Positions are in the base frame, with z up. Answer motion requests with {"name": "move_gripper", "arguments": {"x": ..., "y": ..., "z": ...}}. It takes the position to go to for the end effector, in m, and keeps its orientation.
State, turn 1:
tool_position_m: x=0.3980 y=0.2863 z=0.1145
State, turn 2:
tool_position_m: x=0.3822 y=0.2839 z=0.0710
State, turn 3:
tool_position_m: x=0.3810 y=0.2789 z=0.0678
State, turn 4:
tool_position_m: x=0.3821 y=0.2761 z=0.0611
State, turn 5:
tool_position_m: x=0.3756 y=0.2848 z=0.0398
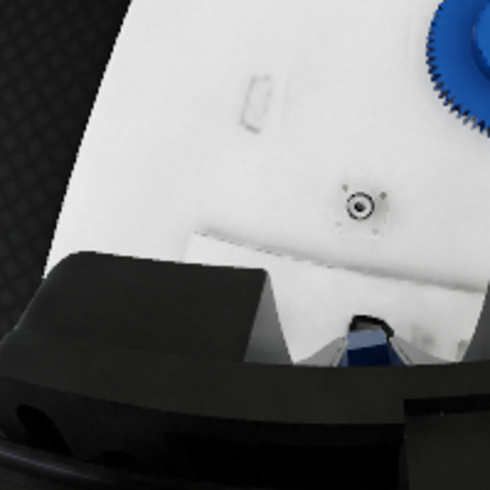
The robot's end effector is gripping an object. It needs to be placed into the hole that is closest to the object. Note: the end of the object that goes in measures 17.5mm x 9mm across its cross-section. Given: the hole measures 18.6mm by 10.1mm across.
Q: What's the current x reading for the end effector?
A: 0.3756
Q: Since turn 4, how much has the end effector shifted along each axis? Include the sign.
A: x=-0.0065 y=0.0087 z=-0.0213
